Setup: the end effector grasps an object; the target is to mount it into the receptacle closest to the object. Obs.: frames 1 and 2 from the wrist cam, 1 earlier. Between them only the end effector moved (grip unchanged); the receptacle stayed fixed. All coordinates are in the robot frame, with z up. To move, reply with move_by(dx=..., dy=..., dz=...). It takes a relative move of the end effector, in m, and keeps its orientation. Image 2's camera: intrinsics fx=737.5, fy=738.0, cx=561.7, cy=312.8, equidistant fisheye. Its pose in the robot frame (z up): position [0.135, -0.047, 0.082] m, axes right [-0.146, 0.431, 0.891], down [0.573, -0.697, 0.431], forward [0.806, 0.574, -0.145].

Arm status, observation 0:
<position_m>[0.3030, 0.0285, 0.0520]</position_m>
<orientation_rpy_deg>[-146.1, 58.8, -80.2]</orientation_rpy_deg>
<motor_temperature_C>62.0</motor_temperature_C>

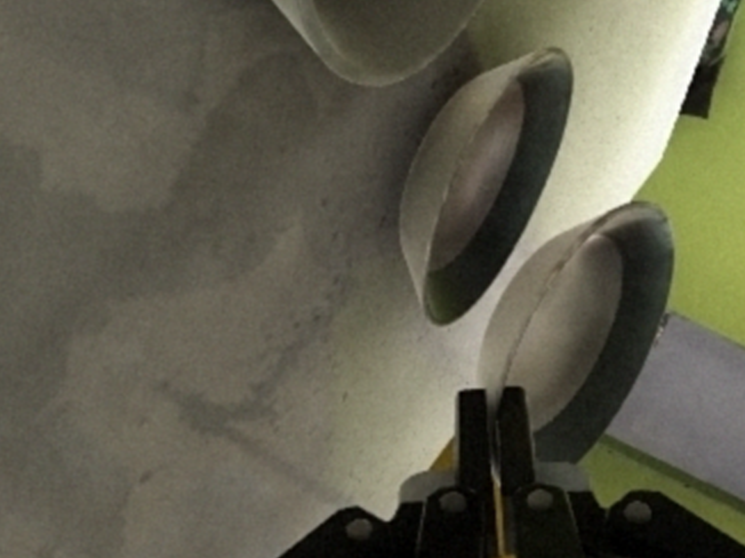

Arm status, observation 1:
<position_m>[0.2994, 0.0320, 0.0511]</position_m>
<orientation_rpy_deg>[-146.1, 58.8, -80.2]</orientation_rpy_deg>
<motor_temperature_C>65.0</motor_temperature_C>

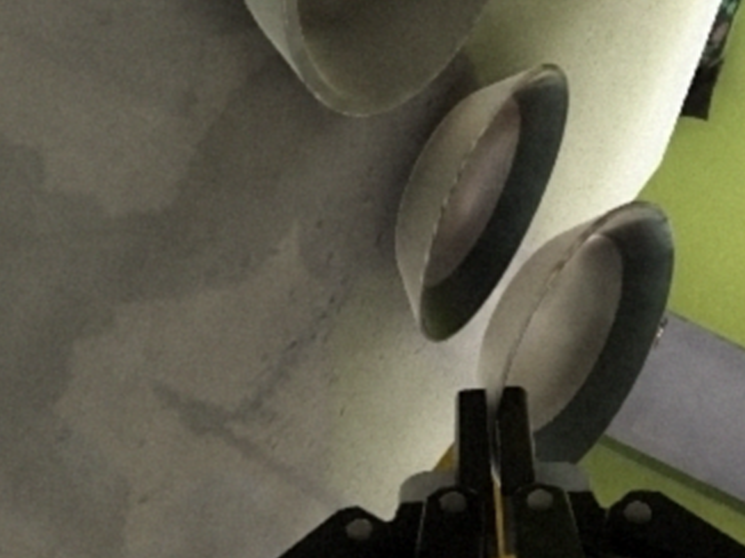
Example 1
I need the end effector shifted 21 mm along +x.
move_by(dx=0.0210, dy=0.0000, dz=0.0000)
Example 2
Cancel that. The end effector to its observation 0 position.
move_by(dx=0.0036, dy=-0.0035, dz=0.0009)
